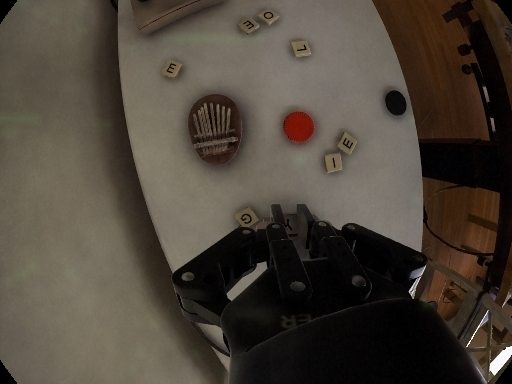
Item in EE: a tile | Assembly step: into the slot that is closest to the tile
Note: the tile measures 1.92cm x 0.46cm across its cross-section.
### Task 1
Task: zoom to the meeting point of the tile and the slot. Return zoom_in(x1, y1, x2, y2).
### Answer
zoom_in(220, 180, 320, 280)
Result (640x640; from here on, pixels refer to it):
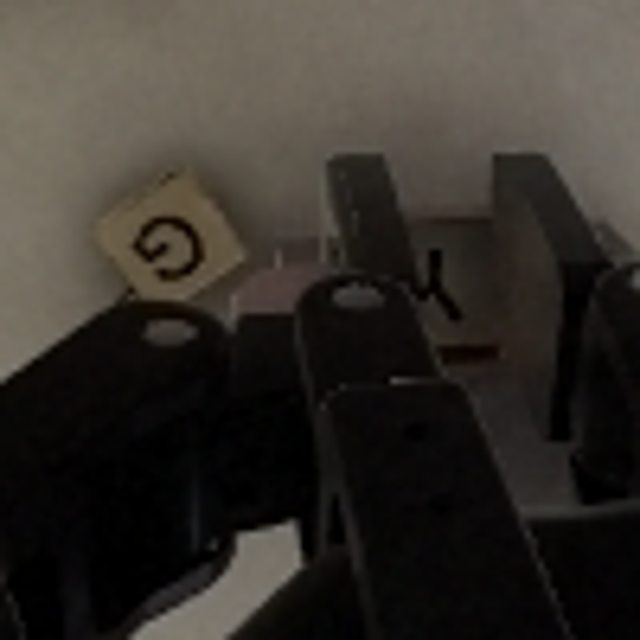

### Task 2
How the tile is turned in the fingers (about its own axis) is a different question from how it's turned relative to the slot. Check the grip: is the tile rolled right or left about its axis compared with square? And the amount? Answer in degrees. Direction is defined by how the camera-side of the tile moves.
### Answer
Right, 6 degrees

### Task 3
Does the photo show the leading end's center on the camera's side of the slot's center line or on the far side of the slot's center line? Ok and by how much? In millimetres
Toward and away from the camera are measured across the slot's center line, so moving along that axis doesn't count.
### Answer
Unclear from this view: somewhere between 7.0 mm to the camera's side and 3.0 mm to the far side. A closer look or another angle would help.

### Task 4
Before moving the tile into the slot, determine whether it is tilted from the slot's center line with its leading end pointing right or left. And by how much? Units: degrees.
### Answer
Left, 3 degrees

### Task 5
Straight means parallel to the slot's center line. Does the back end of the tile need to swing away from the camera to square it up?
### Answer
Yes

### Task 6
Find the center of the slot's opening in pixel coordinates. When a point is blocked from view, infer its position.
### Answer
(428, 356)

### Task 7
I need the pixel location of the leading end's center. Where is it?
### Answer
(423, 342)

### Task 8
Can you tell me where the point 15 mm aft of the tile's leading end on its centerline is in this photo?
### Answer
(429, 241)

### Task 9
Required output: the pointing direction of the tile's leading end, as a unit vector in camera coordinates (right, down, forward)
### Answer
[0.00, 0.95, 0.30]

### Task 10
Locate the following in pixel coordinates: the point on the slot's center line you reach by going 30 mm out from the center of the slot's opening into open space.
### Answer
(426, 139)

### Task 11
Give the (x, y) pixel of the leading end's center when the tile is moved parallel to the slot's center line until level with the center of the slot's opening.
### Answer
(423, 353)
